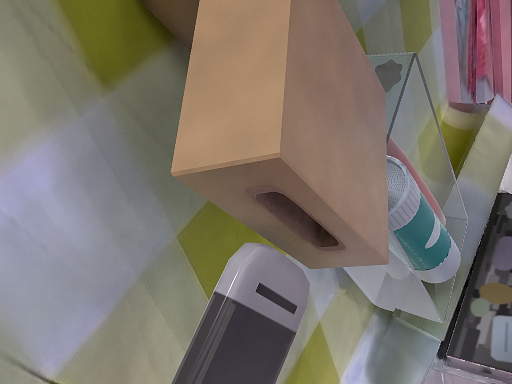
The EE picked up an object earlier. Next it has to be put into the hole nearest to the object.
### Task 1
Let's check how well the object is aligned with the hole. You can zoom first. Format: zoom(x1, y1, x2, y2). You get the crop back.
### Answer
zoom(120, 74, 430, 384)
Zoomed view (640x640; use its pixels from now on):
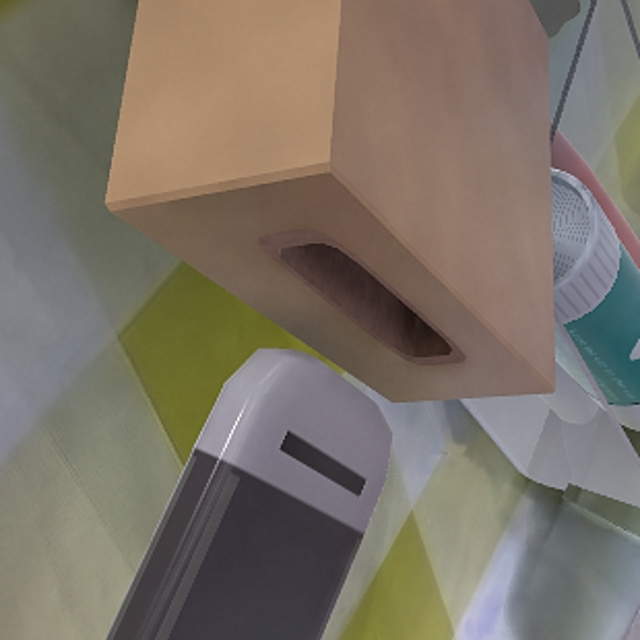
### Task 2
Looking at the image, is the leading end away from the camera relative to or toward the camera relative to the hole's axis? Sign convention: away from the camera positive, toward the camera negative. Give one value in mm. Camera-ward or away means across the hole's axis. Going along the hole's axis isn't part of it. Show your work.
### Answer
Leading end at (338, 379), hole at (374, 307)
Gap along the axis ≈ 5.4 mm
Pushed straight in, it lands at (340, 335)
Its miss has a component of 29.6 px away from the camera
Scale that way ≈ 3.02 px/mm
Offset = 29.6 / 3.02 = 9.8 mm
Final answer: 9.8
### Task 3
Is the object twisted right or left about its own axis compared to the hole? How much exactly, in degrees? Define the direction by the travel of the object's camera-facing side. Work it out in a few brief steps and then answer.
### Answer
Across its leading end, its midline runs from (320, 373) to (356, 385)
Matched to the hole, that would run from (319, 373) to (356, 385)
So it's rolled about 1° left
Final answer: Left, 1°
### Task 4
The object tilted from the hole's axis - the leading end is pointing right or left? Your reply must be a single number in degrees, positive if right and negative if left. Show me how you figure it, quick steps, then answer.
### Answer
Leading end at (338, 379)
20 mm back along its center line: (266, 544)
If it were straight, that would be at (326, 559)
The difference has a component of 62.4 px left
At about 9.2 px/mm, that's 62.4 / 9.2 = 6.8 mm
Its tail end leans asin(6.8 / 20) = 20° that way, so its leading end points right
Final answer: 20
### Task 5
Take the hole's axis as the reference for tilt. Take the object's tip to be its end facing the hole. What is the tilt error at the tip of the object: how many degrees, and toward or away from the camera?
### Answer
7° toward the camera
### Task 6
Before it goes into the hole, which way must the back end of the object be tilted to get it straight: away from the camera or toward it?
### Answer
The back end must be tilted 7° toward the camera.
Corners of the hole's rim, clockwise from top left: (267, 250), (333, 240), (461, 353), (406, 358)
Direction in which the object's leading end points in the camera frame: [0.41, -0.88, 0.24]
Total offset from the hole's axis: 10.4 mm
